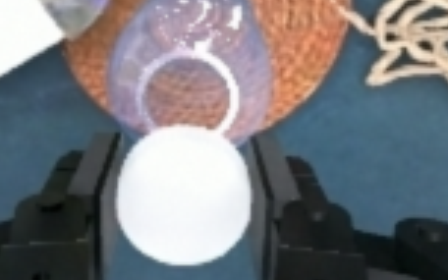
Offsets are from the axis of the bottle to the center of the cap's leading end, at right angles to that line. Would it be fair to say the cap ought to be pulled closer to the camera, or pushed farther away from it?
pulled
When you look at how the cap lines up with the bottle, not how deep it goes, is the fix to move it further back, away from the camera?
No
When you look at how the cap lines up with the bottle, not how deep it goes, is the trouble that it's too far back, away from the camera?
Yes
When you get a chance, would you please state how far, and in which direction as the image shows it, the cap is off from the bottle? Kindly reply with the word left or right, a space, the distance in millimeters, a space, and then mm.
right 2 mm
